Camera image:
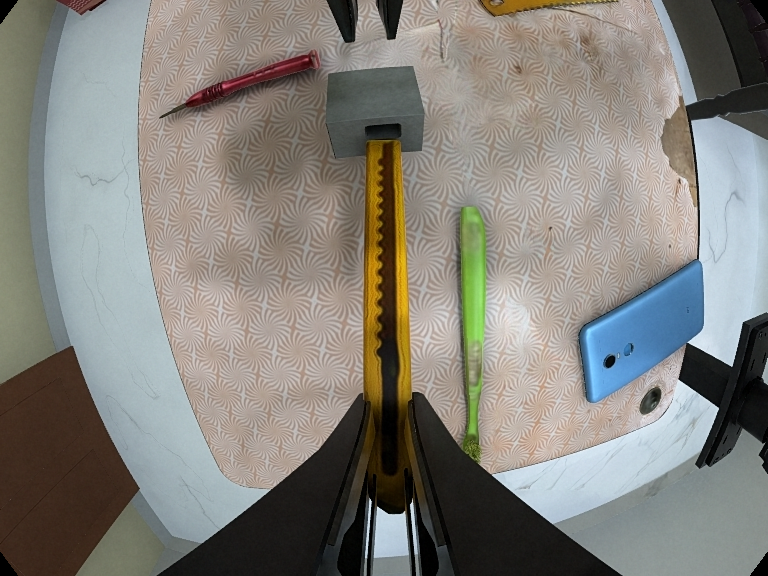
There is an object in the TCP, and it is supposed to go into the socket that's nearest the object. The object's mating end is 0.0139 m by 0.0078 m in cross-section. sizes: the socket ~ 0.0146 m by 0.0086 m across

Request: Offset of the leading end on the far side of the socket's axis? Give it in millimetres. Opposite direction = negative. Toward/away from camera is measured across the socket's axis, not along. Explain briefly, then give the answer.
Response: Leading end at (383, 145), socket at (383, 131)
Gap along the axis ≈ 2.7 mm
Pushed straight in, it lands at (382, 140)
Its miss has a component of 8.8 px away from the camera
Scale that way ≈ 1.64 px/mm
Offset = 8.8 / 1.64 = 5.4 mm
=> 5.4
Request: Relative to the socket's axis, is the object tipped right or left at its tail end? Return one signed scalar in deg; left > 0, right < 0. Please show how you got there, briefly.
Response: Leading end at (383, 145)
50 mm back along its center line: (385, 253)
If it were straight, that would be at (394, 256)
The difference has a component of 8.7 px left
At about 2.99 px/mm, that's 8.7 / 2.99 = 2.9 mm
Its tail end leans asin(2.9 / 50) = 3° that way, so its leading end points right
=> 3
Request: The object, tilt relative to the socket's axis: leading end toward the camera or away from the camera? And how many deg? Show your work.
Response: If it were straight, the object would be seen about 48° from end-on
It's seen about 45° from end-on
Its tail end leans 48 - 45 = 3° toward the camera, so its leading end points away from the camera
=> 3° away
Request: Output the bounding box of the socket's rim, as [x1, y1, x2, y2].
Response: [364, 123, 401, 140]
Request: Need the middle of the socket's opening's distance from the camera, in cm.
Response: 13.4 cm
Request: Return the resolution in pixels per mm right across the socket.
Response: 2.5
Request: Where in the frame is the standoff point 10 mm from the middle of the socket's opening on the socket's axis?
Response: (385, 149)
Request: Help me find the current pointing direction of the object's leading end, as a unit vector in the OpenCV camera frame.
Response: [-0.01, -0.94, 0.34]
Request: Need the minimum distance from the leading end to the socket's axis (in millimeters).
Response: 5.4
